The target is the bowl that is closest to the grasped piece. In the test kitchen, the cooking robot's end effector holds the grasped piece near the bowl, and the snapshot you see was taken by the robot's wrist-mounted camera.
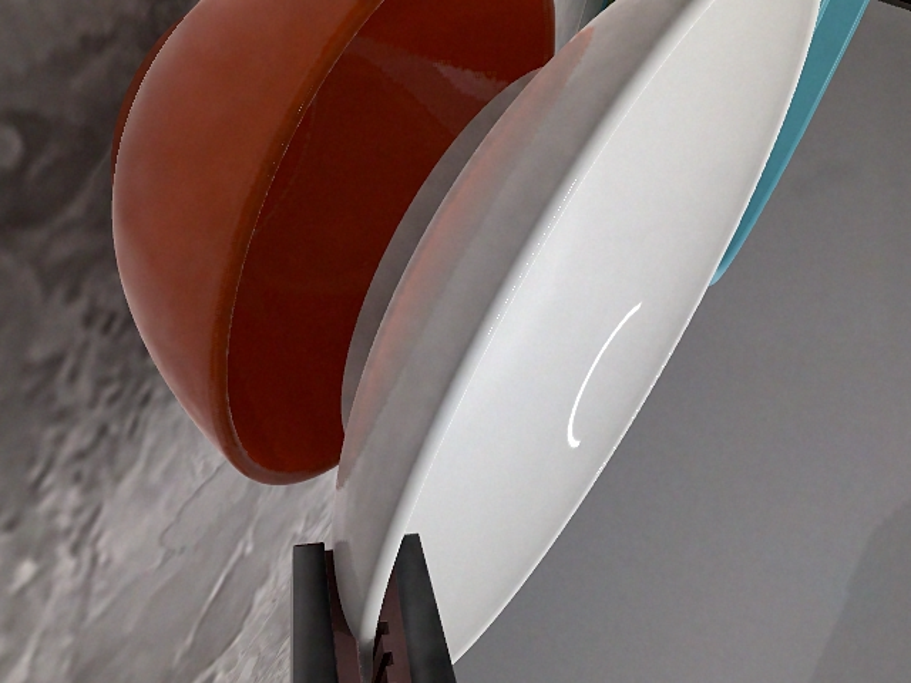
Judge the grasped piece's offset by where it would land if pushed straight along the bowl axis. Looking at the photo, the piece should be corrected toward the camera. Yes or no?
Yes
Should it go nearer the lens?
Yes
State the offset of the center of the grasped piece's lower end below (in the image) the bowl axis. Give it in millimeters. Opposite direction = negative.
2.6
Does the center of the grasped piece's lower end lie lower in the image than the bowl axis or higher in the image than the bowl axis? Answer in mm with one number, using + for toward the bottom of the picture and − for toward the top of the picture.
2.6
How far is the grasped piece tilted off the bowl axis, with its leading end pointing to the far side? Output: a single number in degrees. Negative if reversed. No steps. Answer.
2.8
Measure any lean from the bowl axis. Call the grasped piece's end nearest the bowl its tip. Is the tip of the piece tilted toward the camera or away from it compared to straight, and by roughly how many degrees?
Away from the camera, 2.8°
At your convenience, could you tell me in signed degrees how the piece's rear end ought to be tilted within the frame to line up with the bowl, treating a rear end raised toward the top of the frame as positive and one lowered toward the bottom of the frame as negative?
+2.6°
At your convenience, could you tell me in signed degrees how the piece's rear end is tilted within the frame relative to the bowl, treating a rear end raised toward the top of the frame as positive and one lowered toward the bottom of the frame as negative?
-2.6°
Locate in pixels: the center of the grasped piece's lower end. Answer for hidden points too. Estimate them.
(480,275)
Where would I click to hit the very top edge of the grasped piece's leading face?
(585,78)
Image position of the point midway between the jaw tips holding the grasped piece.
(354,585)
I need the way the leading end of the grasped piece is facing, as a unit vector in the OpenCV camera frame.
[-0.81, -0.48, 0.33]
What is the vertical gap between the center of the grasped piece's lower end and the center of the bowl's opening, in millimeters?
13.3
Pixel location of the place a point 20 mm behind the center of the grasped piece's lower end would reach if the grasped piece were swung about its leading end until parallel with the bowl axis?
(568,317)
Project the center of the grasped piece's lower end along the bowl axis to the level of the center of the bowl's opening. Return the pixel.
(425,248)
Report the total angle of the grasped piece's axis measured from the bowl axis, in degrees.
3.8
